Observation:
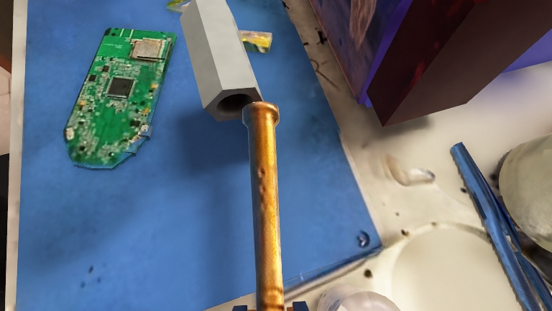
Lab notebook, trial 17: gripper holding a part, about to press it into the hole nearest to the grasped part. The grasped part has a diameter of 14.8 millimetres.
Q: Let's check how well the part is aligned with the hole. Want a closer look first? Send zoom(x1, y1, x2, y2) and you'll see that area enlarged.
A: zoom(150, 50, 350, 250)
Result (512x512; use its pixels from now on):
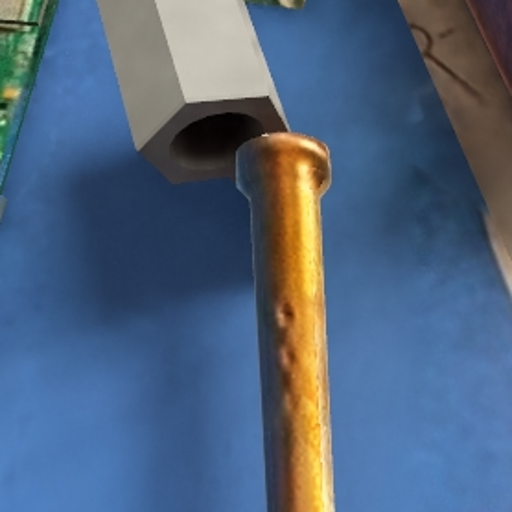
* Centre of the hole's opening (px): [217, 142]
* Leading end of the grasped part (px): [282, 147]
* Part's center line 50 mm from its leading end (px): [297, 469]
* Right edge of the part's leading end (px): [328, 143]
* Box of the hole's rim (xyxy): [169, 112, 264, 169]
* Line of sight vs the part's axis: 64°
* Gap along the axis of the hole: 4 mm
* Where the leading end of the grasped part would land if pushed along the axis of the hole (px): [275, 127]
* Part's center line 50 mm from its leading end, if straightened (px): [387, 449]

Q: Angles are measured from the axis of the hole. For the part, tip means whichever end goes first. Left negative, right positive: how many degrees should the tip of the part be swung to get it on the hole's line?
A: -15°

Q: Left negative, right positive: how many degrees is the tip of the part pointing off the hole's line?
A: 15°

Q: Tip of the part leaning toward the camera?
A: Yes

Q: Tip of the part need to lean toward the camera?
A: No

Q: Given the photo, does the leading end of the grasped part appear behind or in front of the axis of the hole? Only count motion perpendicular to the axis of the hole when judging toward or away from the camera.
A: Behind

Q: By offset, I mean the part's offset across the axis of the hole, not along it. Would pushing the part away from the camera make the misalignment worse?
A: Yes

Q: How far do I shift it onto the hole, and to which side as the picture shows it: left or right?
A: 10 mm to the left

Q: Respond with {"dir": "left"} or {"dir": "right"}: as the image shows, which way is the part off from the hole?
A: {"dir": "right"}
